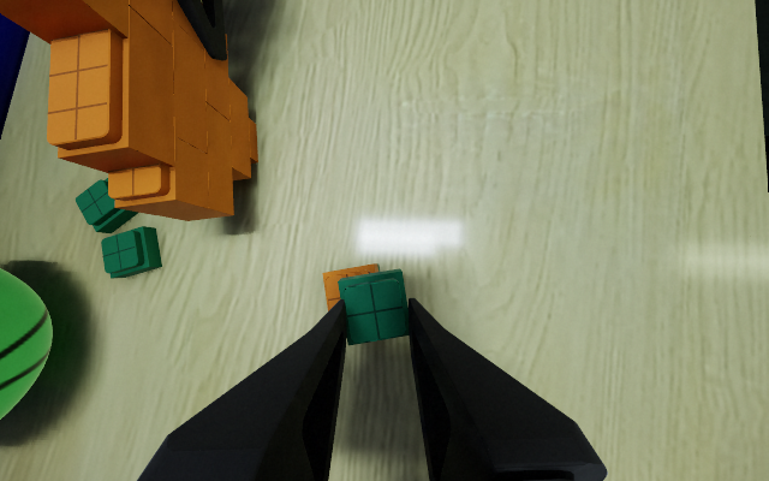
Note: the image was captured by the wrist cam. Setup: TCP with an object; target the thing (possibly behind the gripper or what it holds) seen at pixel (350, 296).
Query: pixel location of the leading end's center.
[375, 303]
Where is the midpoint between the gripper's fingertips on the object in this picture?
[377, 308]
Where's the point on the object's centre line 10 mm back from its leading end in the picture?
[375, 308]
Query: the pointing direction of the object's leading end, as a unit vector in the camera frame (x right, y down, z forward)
[-0.03, -0.01, 1.00]
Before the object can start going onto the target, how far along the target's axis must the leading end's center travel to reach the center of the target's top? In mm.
Unclear at this size: probably 3 to 17 mm. A closer look would settle it.
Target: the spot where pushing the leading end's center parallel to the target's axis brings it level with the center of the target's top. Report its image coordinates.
[377, 300]
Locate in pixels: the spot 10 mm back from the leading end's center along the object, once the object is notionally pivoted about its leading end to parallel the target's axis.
[372, 306]
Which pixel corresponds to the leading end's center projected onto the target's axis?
[346, 298]
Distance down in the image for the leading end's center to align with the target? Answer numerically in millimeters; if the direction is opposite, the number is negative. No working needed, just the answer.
-2.0
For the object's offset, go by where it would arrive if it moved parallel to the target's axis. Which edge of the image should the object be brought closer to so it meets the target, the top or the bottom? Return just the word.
top
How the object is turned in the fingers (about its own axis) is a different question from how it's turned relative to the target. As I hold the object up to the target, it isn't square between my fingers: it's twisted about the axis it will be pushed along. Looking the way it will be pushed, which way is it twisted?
Counterclockwise
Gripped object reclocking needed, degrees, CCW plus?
-8.4°
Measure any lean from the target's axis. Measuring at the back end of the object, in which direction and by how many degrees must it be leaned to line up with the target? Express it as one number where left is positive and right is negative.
+6.2°
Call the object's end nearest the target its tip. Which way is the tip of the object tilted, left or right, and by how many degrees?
Left, 6.2 degrees
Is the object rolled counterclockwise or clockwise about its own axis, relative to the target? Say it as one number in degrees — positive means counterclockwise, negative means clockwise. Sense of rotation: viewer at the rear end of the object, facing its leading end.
-1.1
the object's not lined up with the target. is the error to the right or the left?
to the right
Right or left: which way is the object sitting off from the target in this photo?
right
